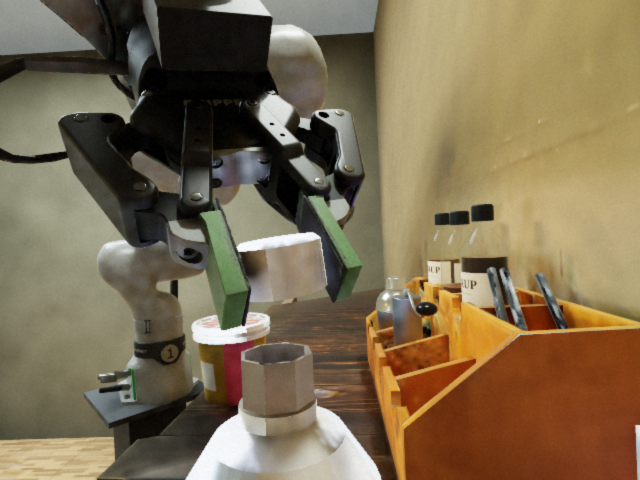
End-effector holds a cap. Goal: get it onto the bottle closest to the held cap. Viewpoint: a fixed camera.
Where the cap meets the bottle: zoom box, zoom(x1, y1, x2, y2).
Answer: zoom(200, 200, 410, 410)
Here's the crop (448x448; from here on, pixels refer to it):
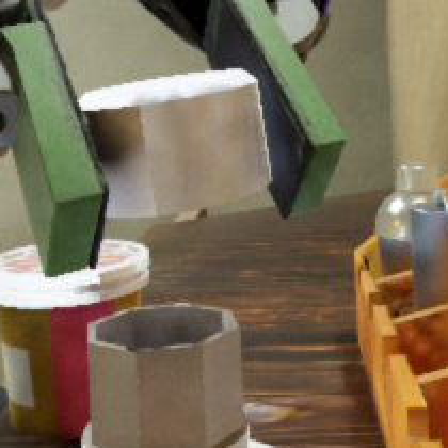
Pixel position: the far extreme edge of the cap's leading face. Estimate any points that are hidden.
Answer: (179, 177)
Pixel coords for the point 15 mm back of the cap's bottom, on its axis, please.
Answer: (169, 111)
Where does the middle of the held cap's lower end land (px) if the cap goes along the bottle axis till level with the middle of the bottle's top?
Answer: (187, 314)
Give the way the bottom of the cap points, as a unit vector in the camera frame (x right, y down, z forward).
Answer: [0.15, 0.99, 0.08]
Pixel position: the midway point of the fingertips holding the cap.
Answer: (203, 209)
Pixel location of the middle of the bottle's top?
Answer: (163, 324)
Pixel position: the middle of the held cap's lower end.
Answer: (181, 192)
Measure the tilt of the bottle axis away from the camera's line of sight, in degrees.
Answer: 73
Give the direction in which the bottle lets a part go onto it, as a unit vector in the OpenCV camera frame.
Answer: [0.05, 1.00, 0.01]
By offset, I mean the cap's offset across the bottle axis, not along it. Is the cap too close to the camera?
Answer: No.
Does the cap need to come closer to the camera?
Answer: Yes.
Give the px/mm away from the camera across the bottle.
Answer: 1.7
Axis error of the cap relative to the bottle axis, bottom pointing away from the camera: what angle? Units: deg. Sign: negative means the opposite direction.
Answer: 3
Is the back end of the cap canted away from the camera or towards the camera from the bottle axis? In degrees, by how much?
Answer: 3° towards
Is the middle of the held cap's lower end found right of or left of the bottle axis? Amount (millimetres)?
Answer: 4.4 mm right
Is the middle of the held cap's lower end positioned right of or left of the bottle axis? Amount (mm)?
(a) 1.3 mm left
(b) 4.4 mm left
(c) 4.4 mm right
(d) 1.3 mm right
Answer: c
